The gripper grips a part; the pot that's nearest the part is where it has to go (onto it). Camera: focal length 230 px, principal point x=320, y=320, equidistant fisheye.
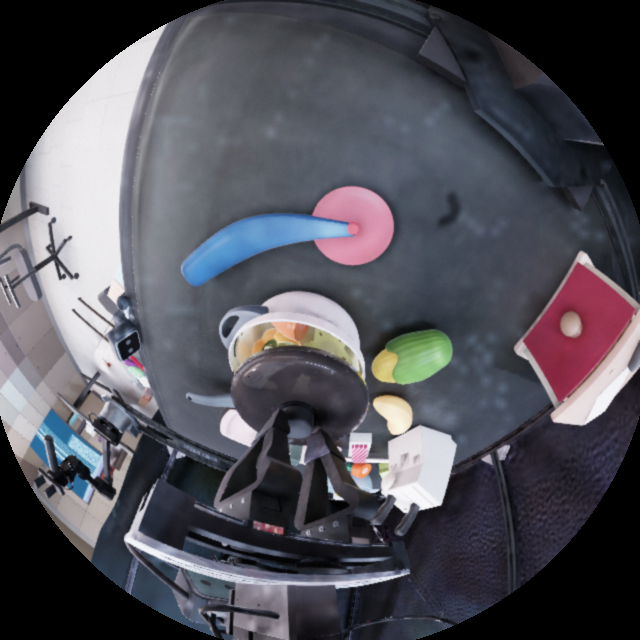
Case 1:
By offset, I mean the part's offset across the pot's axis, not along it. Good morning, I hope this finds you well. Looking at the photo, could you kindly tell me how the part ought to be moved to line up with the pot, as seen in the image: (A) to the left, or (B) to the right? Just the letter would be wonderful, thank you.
A

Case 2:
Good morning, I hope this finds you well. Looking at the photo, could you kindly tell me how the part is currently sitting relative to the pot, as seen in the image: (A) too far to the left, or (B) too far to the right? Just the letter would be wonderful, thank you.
B

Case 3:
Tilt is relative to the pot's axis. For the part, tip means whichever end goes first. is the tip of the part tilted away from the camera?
yes

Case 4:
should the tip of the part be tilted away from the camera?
no

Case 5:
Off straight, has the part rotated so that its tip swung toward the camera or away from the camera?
Away from the camera

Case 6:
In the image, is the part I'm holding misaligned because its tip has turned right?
No

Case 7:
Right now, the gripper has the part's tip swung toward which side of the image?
Left

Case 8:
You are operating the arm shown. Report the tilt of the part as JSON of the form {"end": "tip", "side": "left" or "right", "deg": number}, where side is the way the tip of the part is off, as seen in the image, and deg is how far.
{"end": "tip", "side": "left", "deg": 3}

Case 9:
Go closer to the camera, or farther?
Closer.
